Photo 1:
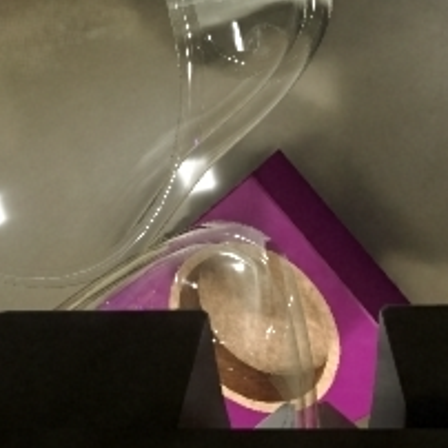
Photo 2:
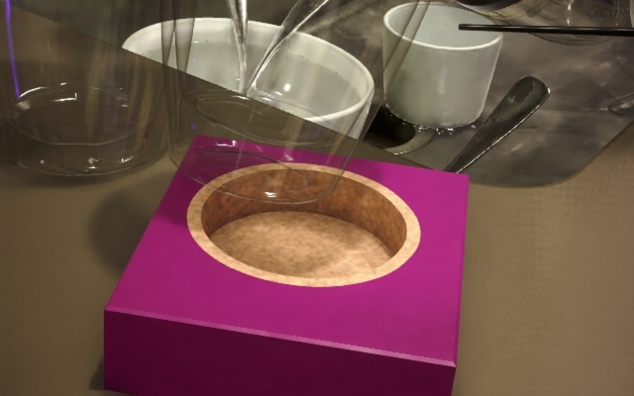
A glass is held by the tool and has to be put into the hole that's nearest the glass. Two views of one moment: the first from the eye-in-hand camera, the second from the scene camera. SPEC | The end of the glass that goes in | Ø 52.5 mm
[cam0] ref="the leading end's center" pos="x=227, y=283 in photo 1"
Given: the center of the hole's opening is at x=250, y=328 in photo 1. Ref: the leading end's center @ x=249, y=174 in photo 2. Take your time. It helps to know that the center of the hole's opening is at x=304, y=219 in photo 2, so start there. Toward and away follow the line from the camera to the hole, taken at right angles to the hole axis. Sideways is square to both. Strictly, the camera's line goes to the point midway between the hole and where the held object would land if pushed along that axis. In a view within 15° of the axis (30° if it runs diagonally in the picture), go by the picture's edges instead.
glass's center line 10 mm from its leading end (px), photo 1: x=219, y=300
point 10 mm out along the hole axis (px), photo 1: x=237, y=346
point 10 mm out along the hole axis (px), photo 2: x=307, y=187
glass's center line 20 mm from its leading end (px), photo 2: x=265, y=106
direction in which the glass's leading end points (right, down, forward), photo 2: [-0.24, 0.91, 0.34]
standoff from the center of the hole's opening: 6 mm
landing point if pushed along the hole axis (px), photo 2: x=248, y=192
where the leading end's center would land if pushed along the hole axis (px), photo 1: x=235, y=274

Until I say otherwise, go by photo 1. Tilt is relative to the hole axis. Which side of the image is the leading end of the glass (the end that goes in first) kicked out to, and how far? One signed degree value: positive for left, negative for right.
9°

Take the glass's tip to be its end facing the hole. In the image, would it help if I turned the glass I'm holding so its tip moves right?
Yes

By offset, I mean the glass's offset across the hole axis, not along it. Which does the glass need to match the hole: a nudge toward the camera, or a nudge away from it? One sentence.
It needs a nudge away from the camera.

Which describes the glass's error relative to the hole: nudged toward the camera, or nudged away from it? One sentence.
It's nudged toward the camera.

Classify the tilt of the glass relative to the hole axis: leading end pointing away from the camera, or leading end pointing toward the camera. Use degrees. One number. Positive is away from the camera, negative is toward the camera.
9

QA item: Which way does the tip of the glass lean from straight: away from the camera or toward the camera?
The tip leans 9° away from the camera.

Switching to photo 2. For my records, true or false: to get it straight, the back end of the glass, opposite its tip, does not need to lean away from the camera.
True

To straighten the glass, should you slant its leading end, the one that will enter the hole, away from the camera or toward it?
away
